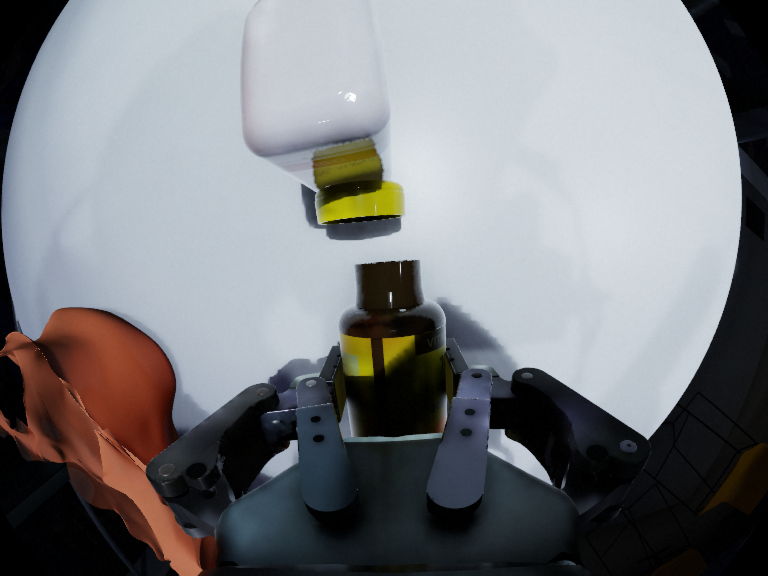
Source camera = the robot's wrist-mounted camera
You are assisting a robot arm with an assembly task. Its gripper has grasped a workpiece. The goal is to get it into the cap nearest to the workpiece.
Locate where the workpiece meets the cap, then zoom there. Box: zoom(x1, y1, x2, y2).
zoom(230, 180, 540, 490)
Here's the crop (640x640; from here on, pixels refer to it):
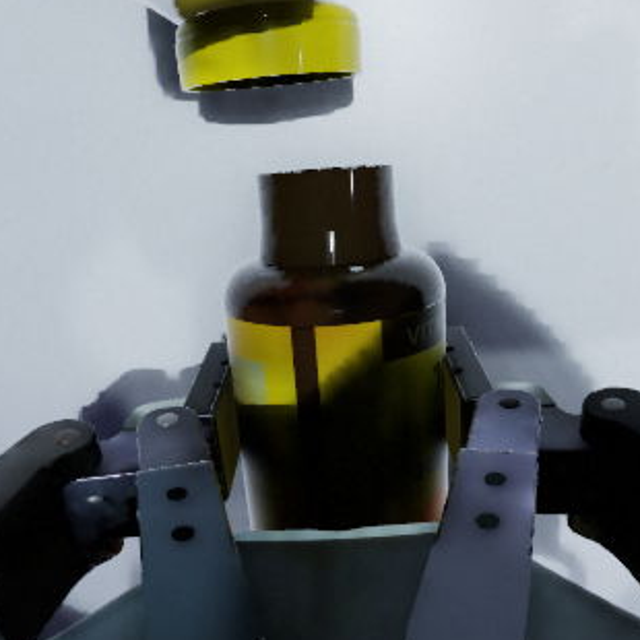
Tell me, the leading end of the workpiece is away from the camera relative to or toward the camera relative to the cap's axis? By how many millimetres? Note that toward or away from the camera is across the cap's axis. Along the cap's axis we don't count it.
Hard to tell from this view: probably between 4.0 mm toward and 24.0 mm away. A closer look or another angle would help.
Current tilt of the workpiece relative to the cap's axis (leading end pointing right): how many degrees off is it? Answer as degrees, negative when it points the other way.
1
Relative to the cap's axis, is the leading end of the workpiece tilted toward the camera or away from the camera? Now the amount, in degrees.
Away, 4°
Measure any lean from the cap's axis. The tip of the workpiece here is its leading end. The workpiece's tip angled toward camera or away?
away
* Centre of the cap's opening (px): (272, 81)
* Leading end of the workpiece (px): (324, 168)
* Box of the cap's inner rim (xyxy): [189, 72, 356, 91]
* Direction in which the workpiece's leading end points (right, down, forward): [-0.07, -0.99, -0.10]
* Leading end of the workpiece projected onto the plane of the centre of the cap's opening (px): (316, 77)
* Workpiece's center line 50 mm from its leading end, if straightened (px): (342, 378)
